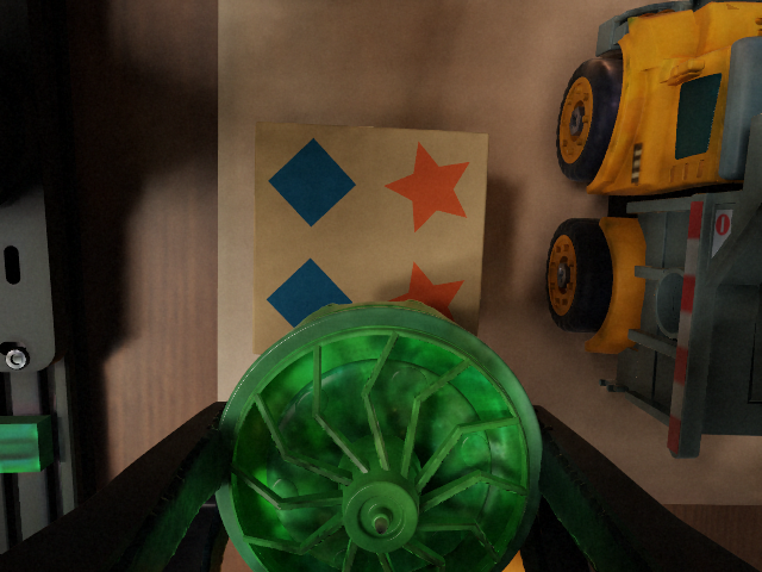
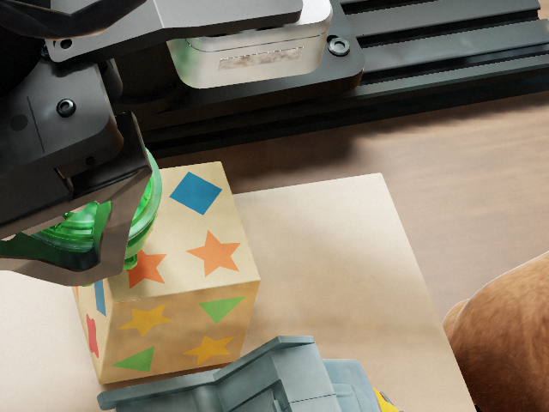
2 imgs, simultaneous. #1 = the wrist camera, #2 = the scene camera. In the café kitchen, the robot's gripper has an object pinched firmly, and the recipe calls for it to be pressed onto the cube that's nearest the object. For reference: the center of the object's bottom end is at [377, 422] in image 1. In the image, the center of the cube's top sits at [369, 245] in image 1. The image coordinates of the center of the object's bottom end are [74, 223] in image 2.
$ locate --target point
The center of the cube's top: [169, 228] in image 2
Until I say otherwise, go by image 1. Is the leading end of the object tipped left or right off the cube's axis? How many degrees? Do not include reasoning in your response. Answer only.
1 degree right
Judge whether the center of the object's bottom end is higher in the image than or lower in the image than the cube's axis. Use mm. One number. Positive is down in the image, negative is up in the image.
+33
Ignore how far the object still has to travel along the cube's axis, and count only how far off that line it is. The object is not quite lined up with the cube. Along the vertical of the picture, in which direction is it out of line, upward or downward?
Downward
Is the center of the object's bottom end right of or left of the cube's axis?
right
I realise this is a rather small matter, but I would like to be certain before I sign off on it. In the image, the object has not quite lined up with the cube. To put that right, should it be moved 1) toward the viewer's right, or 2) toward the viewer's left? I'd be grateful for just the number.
2
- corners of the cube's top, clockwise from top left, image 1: [253, 119], [492, 130], [478, 363], [249, 356]
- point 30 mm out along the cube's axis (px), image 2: [180, 172]
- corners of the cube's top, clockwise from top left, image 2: [76, 178], [221, 158], [262, 279], [113, 302]
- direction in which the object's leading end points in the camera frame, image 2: [-0.14, 0.61, 0.78]
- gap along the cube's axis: 14 mm
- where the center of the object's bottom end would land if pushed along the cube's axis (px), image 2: [70, 249]
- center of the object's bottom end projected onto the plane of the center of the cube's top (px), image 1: [375, 398]
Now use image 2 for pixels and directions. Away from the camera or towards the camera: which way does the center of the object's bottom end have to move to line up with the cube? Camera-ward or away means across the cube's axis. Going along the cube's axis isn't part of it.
away
